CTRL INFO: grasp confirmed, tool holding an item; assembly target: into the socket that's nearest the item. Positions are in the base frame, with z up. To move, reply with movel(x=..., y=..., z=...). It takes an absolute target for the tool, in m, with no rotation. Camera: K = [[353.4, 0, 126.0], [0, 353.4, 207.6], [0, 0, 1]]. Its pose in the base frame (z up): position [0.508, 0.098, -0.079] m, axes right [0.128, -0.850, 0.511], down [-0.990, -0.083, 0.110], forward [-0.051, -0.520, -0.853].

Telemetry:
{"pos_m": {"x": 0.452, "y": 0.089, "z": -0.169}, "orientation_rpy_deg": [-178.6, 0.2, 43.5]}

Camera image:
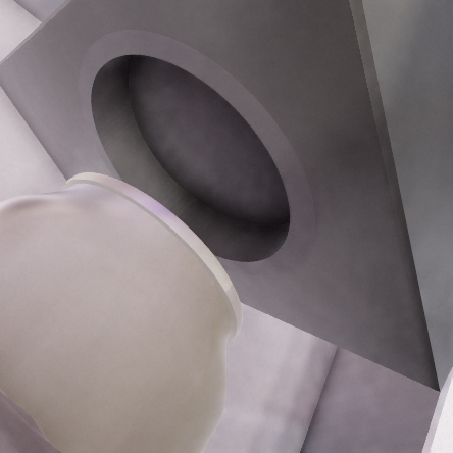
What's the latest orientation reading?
[-178.6, 0.2, 43.5]
